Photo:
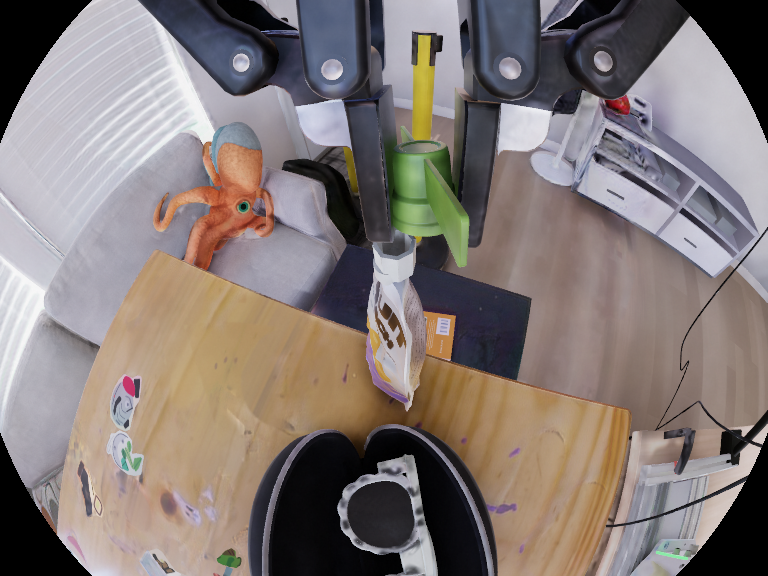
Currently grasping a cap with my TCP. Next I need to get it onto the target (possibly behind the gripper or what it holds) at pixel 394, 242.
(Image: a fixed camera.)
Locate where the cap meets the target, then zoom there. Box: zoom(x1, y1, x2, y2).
zoom(280, 110, 480, 310)
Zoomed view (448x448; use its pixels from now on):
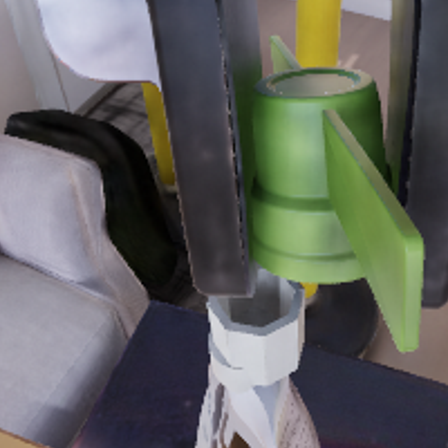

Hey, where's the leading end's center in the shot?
[327, 243]

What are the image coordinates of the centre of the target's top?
[256, 295]

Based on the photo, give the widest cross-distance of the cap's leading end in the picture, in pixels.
153 px

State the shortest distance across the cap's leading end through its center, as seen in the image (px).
76 px

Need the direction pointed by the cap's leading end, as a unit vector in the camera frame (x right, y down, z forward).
[0.15, 0.72, 0.68]

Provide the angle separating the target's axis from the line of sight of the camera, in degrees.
38°

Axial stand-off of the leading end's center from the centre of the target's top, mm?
8 mm

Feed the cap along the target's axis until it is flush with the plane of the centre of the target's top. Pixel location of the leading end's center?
[324, 284]

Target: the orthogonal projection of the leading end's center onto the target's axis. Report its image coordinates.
[253, 255]

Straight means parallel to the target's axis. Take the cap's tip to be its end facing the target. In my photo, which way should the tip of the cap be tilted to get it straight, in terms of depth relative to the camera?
Away from the camera

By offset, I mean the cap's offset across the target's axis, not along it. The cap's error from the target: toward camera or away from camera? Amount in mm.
Away from camera, 2 mm.

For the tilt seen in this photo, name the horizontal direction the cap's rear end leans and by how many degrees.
Left, 6°

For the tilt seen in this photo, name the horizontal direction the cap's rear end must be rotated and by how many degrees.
Right, 6°
